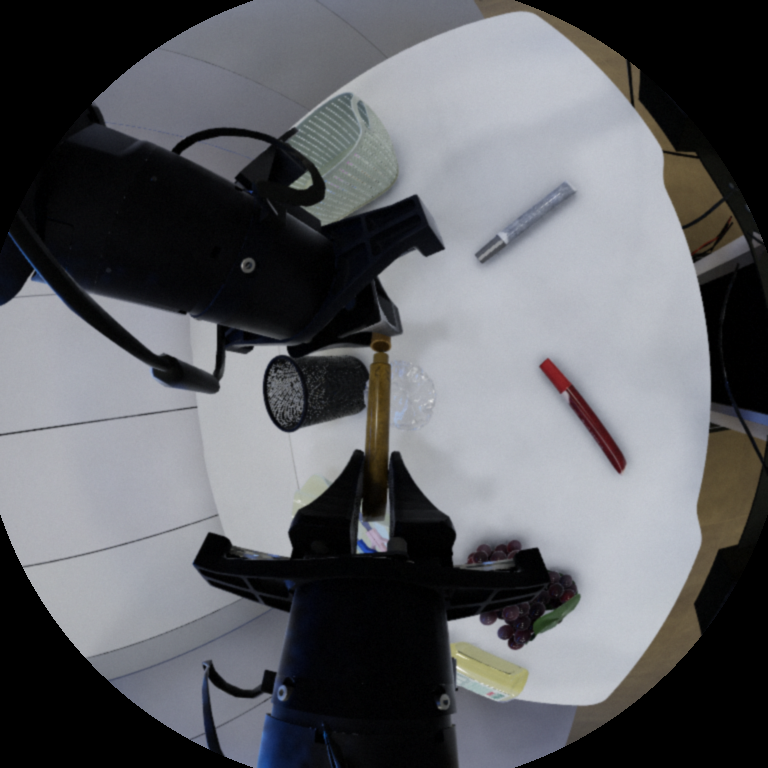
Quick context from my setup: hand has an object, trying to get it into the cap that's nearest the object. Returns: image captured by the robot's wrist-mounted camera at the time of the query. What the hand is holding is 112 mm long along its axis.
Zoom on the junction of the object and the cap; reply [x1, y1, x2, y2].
[320, 310, 420, 410]
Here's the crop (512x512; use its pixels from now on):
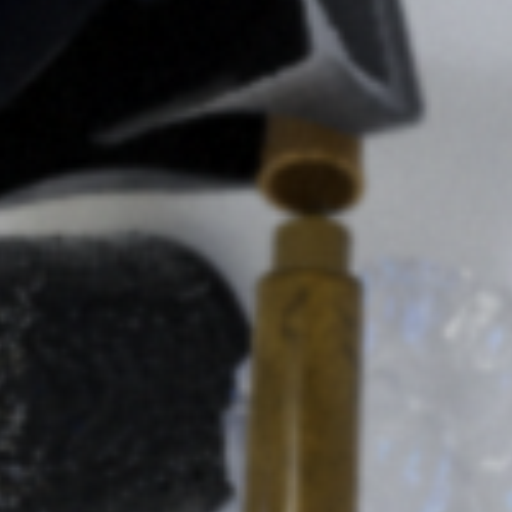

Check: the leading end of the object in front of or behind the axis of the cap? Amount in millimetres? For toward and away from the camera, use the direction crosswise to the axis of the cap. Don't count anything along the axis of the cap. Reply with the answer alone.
In front, 0.4 mm

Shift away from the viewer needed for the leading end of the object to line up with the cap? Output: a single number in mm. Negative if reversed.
+0.4

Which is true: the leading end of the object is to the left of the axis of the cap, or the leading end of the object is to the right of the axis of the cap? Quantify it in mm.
Right, 0.5 mm

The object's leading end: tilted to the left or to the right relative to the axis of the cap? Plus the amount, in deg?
0 deg

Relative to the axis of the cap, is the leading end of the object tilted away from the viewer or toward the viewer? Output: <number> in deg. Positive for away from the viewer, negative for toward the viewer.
-7

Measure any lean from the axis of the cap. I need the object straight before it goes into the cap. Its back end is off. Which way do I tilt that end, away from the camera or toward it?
Toward the camera.

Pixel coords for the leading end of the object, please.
(314,200)

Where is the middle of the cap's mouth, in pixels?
(311,187)

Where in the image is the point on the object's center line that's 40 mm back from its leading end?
(301,486)

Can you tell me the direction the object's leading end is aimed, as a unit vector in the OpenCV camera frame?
[0.04, -0.92, 0.38]

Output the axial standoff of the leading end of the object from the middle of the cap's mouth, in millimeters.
2.5 mm

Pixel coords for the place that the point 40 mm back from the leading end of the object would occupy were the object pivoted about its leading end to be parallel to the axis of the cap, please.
(303,470)

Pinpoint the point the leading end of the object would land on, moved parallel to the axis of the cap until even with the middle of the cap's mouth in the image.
(315,185)
